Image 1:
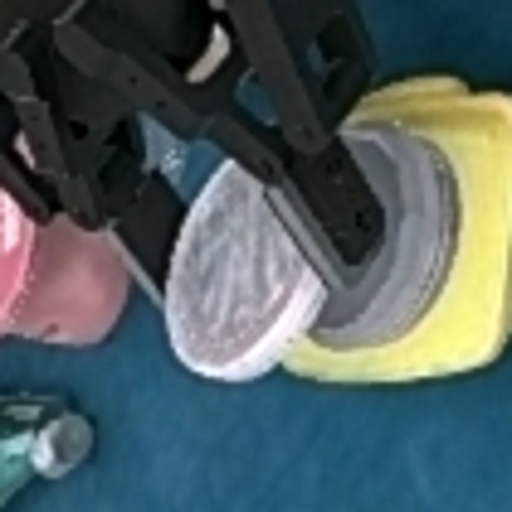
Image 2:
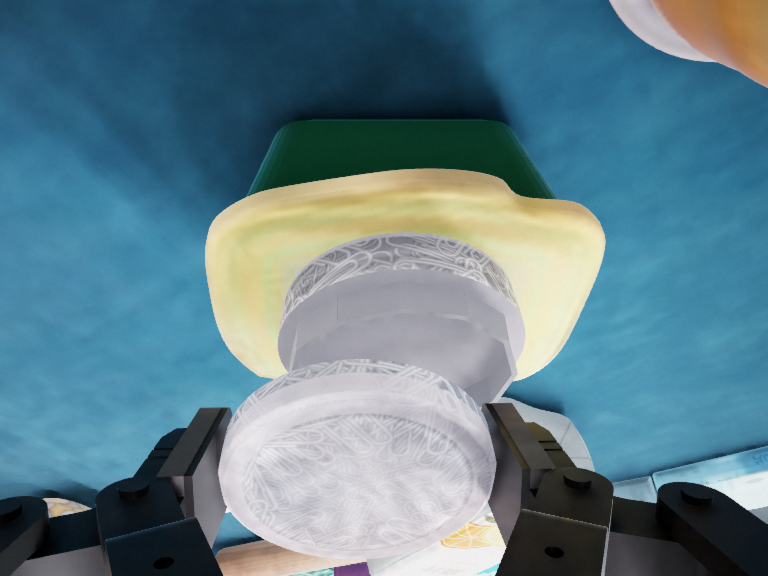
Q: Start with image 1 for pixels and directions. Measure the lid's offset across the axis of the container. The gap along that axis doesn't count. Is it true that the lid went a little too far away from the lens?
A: Yes
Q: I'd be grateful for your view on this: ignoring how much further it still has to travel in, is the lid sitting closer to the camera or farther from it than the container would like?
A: farther
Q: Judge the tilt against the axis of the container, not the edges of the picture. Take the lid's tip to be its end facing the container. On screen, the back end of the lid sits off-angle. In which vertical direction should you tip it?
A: Down
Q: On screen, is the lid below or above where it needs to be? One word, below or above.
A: below
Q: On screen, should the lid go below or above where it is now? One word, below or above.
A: above
